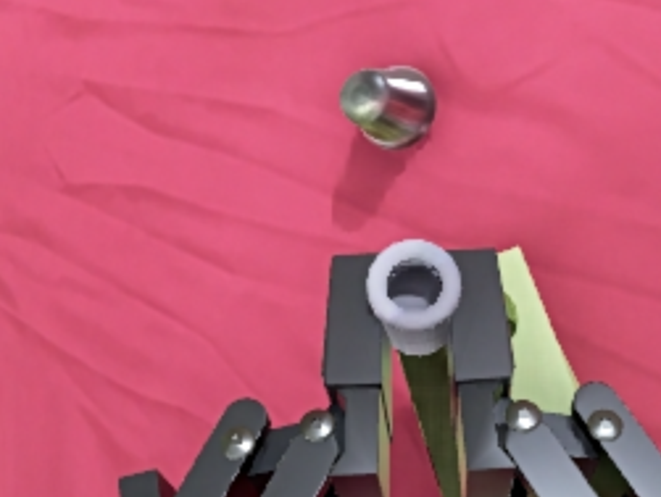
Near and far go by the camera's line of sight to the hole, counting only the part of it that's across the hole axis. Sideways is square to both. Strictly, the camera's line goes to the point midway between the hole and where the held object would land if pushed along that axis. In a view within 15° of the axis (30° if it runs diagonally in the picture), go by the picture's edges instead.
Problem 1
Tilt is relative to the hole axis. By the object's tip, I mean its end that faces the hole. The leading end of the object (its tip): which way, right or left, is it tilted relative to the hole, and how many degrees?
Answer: Left, 6°

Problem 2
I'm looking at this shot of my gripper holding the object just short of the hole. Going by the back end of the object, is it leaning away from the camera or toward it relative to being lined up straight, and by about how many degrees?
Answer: Toward the camera, 15°

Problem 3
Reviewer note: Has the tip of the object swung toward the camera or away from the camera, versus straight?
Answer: The tip has swung 15° away from the camera.

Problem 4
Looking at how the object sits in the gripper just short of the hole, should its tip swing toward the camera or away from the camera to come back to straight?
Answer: Its tip should swing 15° toward the camera.

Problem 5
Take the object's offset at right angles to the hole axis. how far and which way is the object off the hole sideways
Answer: 8.9 mm left
